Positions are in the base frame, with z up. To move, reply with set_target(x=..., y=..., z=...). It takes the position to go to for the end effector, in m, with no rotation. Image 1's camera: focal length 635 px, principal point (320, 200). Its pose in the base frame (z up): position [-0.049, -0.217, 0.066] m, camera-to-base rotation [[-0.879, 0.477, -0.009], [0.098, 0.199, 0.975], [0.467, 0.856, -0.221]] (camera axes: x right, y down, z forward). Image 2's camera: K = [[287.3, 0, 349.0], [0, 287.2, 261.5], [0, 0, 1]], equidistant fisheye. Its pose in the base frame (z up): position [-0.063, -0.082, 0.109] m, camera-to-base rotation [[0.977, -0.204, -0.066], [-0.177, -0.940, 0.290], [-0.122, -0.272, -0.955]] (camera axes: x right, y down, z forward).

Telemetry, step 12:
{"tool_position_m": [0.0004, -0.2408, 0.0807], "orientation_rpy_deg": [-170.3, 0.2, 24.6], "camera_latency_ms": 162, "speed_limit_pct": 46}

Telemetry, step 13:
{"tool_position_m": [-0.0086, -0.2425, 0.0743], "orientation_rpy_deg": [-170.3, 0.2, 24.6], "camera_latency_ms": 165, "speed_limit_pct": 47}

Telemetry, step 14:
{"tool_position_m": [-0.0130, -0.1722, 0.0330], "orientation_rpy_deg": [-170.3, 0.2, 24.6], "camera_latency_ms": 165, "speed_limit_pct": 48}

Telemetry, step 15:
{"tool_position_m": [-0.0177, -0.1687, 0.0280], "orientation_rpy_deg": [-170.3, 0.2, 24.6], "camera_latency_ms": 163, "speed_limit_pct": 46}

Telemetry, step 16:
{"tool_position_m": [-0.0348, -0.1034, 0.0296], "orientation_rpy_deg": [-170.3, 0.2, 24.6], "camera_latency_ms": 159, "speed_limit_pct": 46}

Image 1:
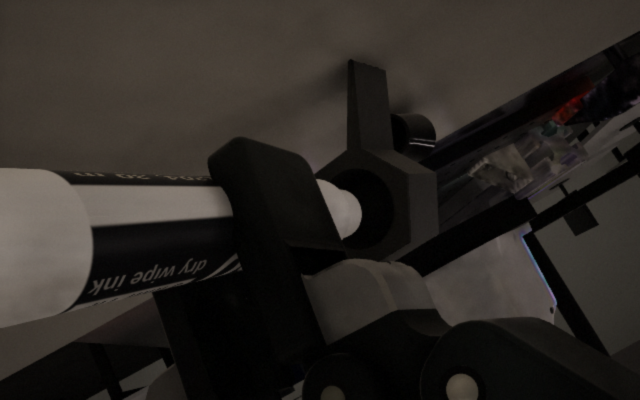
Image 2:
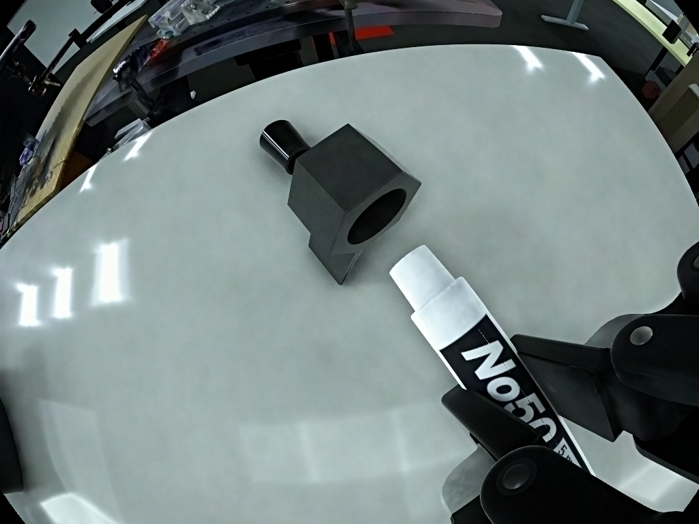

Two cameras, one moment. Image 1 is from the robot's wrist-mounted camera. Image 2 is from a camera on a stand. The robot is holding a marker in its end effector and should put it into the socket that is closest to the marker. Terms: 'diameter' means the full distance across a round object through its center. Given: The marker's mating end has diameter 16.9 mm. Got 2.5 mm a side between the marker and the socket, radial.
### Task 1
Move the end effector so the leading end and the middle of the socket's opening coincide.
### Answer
set_target(x=-0.0398, y=-0.0891, z=0.0280)

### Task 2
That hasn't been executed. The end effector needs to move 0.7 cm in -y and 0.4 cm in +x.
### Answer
set_target(x=-0.0308, y=-0.1104, z=0.0296)

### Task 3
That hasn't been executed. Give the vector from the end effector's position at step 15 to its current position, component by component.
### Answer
[-0.0171, 0.0653, 0.0016]

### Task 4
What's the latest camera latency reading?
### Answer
159 ms

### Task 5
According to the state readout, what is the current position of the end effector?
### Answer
[-0.0348, -0.1034, 0.0296]
